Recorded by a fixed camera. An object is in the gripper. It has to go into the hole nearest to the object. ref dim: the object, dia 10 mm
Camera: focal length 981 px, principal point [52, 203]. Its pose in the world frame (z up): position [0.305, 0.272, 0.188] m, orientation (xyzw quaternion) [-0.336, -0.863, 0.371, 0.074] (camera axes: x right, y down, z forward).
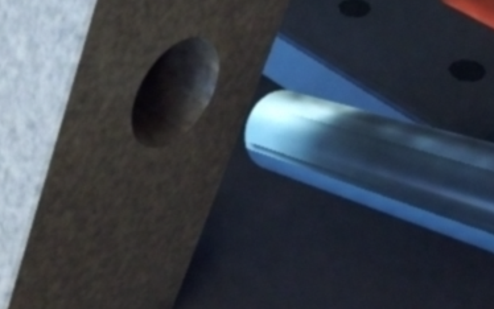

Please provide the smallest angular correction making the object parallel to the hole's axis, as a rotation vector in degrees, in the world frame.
[-21, 0, 6]

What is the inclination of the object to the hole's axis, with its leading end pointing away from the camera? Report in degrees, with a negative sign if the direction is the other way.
20

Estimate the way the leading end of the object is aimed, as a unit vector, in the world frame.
[-0.10, -0.93, -0.36]

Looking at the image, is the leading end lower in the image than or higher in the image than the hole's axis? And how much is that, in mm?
higher, 2.6 mm

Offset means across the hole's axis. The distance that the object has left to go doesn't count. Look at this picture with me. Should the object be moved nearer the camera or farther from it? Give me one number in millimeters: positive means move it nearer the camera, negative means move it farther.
+5.1 mm

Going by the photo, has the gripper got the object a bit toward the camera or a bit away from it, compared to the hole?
A bit away from the camera, 5.1 mm.

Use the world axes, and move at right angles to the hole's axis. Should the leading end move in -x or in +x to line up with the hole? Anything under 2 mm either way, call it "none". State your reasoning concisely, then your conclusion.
Move down in the image ≈ 2.6 mm, along [0.77, 0.00, -0.64]
Move away from the camera ≈ -5.1 mm, along [-0.64, 0.00, -0.77]
x: 2.6 × 0.77 + -5.1 × -0.64 = 5.3 mm
=> +x
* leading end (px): [274, 129]
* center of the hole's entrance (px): [176, 93]
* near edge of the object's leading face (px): [247, 114]
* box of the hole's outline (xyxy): [131, 37, 218, 147]
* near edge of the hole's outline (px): [145, 75]
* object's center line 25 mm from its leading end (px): [434, 178]
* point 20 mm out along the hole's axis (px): [298, 168]
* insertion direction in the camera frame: [-0.63, -0.50, 0.59]
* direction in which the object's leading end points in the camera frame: [-0.47, -0.27, 0.84]
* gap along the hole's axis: 12.0 mm
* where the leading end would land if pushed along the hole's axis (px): [205, 87]
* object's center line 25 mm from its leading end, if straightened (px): [450, 232]
